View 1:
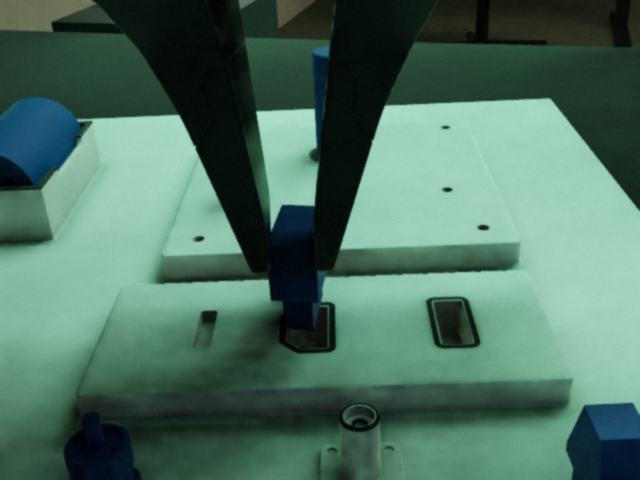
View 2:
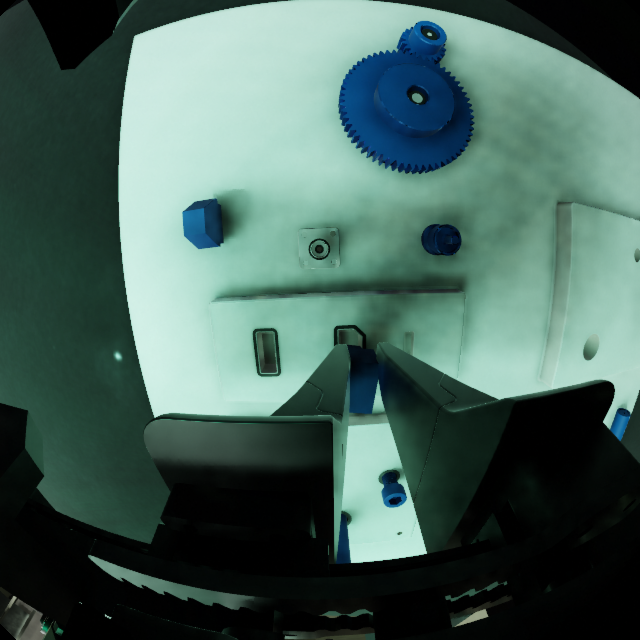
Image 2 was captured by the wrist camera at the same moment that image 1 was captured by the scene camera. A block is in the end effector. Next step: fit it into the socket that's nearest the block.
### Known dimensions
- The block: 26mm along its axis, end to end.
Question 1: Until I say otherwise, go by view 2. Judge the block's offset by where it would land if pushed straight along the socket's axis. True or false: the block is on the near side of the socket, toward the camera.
False
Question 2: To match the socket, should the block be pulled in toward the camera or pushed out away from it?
Pulled in
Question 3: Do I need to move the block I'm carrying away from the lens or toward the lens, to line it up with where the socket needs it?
I need to move it toward the lens.
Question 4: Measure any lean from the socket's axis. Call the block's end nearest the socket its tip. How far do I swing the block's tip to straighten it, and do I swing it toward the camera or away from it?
2°, toward the camera
